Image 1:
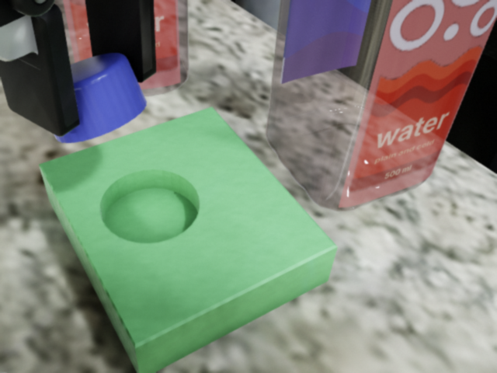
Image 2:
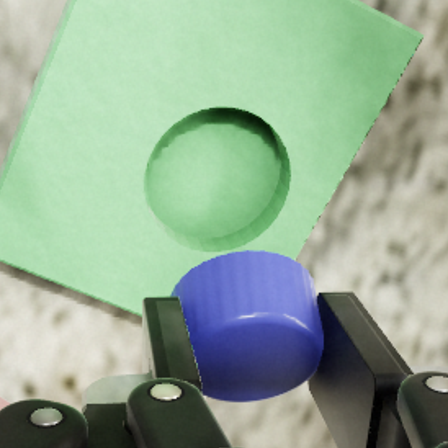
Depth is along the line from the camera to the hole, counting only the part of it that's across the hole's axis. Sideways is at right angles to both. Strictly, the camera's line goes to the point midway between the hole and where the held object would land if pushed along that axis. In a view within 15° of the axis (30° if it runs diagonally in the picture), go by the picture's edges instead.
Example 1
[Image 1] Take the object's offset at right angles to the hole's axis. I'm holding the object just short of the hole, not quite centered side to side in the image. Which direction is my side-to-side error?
Leftward.

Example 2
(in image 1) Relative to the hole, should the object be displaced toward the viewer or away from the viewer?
Toward the viewer

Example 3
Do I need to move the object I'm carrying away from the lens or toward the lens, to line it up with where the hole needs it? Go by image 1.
I need to move it toward the lens.

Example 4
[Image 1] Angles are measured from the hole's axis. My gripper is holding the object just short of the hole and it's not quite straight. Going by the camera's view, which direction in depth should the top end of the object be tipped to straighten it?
Toward the camera

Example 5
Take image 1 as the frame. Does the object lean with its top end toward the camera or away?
away

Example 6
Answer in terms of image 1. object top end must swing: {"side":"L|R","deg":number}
{"side":"R","deg":15.7}

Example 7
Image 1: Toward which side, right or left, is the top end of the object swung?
left
